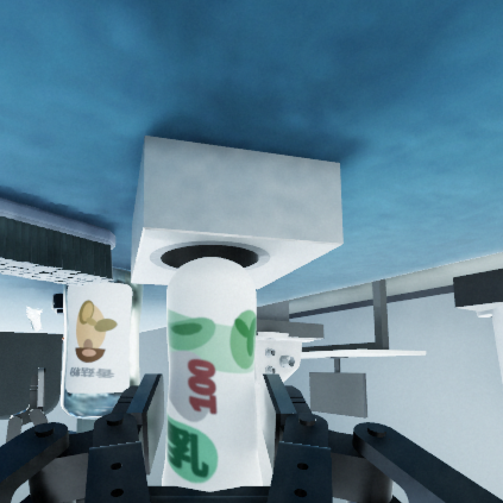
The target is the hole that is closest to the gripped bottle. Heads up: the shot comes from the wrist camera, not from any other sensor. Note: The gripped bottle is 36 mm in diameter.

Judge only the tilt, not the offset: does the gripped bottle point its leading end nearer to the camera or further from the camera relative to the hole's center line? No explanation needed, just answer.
Further
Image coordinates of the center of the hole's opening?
(209, 259)
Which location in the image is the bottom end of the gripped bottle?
(211, 265)
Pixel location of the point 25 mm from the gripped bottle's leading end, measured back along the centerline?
(211, 324)
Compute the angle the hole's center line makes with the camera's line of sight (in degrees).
74
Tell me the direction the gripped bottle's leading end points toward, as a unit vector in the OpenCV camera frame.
[-0.01, -0.97, 0.25]
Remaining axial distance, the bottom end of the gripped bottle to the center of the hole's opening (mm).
2.4 mm
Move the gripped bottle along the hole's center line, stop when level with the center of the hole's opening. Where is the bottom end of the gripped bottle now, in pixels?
(211, 260)
